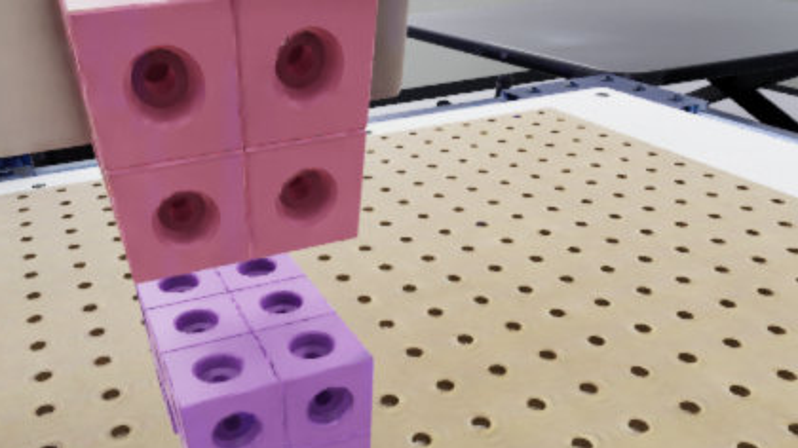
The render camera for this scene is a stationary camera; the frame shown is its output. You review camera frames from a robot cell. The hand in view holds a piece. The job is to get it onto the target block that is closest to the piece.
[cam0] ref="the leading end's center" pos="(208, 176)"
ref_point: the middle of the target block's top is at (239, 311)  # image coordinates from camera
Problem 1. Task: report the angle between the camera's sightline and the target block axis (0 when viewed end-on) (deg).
60
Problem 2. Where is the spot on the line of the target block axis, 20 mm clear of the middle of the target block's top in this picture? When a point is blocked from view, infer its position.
(229, 228)
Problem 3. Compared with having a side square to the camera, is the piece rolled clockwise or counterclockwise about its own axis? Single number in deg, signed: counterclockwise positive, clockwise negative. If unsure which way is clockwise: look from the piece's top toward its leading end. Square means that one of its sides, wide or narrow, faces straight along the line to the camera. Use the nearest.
+11
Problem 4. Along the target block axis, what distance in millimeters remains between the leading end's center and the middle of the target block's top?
31 mm
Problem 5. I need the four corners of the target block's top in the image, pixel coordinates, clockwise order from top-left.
(130, 273), (282, 243), (376, 357), (177, 409)
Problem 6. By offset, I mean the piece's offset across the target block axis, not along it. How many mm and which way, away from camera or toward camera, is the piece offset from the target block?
2 mm away from the camera.
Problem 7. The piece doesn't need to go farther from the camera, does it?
No, it doesn't.
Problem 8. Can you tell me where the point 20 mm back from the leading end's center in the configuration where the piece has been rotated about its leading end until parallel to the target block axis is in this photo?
(192, 65)
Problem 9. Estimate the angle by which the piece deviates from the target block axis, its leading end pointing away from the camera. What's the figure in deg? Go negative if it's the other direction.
+10
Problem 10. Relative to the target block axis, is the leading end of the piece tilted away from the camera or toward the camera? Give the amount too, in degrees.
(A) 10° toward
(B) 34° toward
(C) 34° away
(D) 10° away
D
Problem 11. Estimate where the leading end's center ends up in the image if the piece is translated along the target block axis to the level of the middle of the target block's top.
(226, 307)
